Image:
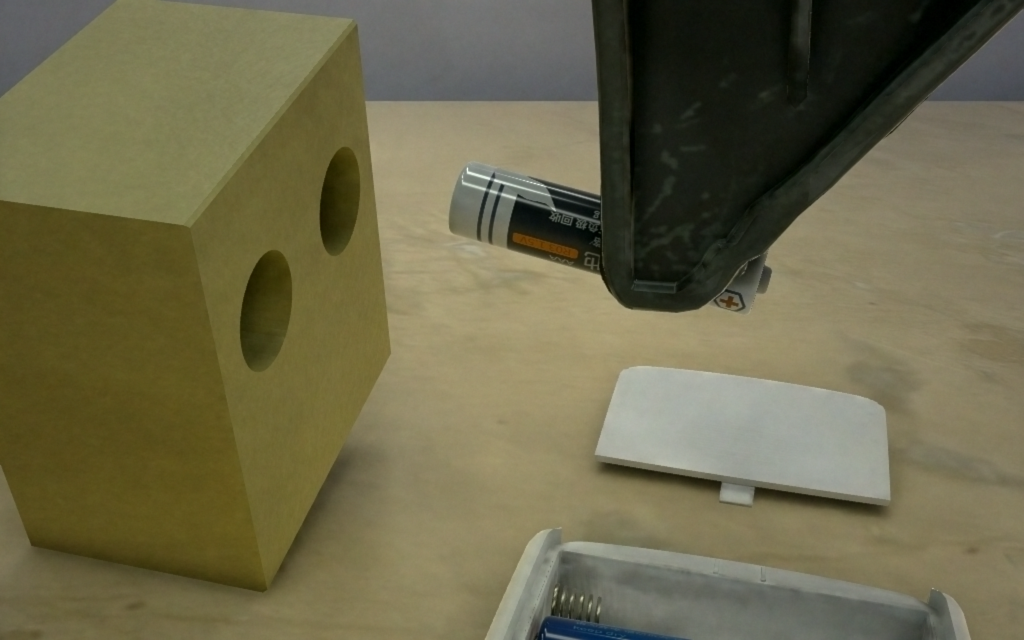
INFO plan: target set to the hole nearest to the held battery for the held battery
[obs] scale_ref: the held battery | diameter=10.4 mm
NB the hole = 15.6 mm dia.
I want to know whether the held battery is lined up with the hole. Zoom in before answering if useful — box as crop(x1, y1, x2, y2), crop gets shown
crop(200, 0, 590, 390)
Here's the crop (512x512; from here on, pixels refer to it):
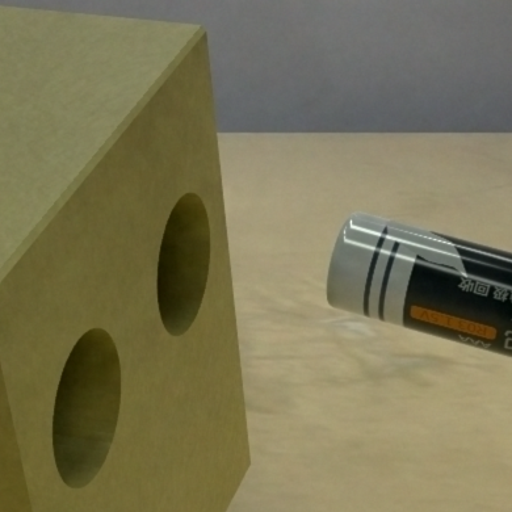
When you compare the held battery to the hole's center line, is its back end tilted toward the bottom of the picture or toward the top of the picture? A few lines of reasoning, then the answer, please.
Leading end at (340, 258)
10 mm back along its center line: (430, 283)
If it were straight, that would be at (432, 269)
The difference has a component of 13.3 px toward the bottom of the picture
At about 9.67 px/mm, that's 13.3 / 9.67 = 1.4 mm
Its back end leans asin(1.4 / 10) = 8° that way, so its leading end points toward the top of the picture
Answer: Down
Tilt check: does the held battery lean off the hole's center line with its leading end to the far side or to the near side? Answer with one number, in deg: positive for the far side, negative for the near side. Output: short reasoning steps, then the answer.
Leading end at (340, 258)
10 mm back along its center line: (430, 283)
If it were straight, that would be at (432, 269)
The difference has a component of 0.7 px to the far side
At about 2.01 px/mm, that's 0.7 / 2.01 = 0.3 mm
Its back end leans asin(0.3 / 10) = 2° that way, so its leading end points to the near side
Answer: -2
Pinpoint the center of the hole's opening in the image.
(184, 264)
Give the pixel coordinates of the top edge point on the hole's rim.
(192, 192)
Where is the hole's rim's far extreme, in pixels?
(209, 267)
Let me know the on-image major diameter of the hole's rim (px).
145
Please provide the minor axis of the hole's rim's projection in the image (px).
51
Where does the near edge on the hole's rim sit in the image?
(158, 261)
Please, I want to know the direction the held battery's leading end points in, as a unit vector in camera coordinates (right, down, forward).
[-0.95, -0.27, 0.16]
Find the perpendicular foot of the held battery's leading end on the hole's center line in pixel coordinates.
(338, 284)
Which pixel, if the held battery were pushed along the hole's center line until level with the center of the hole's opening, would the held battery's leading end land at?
(184, 238)
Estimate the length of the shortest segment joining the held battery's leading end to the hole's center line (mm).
2.9
